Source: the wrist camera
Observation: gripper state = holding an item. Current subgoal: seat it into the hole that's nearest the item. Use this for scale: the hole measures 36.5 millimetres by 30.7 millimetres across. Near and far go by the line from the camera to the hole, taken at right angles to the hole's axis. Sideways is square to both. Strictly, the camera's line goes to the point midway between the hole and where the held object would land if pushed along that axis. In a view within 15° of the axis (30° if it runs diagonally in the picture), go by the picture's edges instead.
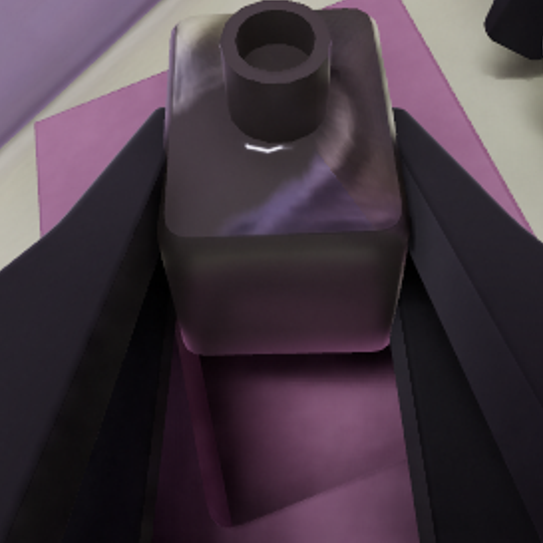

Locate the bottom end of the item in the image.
(282, 236)
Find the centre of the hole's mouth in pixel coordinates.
(292, 332)
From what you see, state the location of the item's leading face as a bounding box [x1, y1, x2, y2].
[182, 135, 394, 360]
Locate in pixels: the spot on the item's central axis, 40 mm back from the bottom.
(285, 47)
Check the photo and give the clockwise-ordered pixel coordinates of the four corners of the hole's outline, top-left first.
(161, 250), (354, 174), (461, 439), (212, 536)
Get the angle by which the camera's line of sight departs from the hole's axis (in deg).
26 degrees
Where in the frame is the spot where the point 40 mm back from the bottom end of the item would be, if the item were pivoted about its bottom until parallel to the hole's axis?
(185, 57)
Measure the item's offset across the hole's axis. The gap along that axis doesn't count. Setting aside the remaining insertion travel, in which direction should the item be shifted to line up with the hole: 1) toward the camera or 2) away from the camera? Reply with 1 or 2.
1
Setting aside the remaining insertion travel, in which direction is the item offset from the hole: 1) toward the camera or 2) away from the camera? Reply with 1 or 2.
2
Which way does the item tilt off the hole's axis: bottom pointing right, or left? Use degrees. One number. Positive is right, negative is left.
-14
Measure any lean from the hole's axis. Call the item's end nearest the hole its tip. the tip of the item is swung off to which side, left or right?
left
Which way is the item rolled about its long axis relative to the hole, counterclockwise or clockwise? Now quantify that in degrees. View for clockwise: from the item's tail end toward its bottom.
clockwise, 13 degrees
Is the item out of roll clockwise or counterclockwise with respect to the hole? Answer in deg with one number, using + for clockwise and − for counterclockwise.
13
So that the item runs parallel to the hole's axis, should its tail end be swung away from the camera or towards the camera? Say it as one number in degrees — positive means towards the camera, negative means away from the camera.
-7
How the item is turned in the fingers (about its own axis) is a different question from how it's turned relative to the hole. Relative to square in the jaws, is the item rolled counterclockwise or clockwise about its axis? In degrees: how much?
counterclockwise, 1 degree
